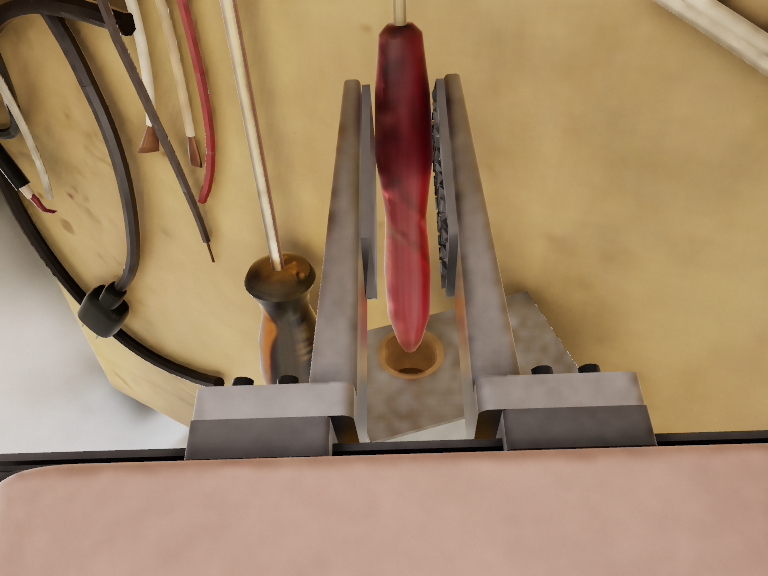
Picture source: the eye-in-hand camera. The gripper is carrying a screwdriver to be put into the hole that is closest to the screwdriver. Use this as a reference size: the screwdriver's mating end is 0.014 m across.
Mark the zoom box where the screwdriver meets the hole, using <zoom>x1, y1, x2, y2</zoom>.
<zoom>330, 180, 570, 420</zoom>
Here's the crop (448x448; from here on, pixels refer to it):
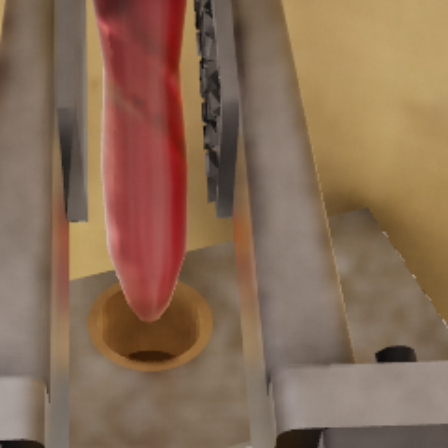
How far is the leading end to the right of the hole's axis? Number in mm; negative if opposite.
-0.1
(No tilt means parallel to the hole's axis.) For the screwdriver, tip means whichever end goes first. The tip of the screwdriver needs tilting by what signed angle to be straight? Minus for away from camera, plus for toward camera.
-4°
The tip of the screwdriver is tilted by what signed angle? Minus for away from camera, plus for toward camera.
+4°
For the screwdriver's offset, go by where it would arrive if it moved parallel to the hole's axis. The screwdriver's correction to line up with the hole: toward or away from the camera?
Away
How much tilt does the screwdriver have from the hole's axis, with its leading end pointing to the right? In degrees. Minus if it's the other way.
1
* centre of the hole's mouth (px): (150, 321)
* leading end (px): (149, 314)
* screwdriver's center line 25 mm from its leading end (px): (145, 211)
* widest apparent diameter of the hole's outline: 104 px
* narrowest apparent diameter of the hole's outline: 79 px
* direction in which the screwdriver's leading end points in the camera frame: [0.05, 0.76, 0.65]
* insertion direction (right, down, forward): [0.03, 0.72, 0.69]
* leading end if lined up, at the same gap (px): (150, 305)
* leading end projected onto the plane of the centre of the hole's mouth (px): (149, 330)
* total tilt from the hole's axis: 4 degrees
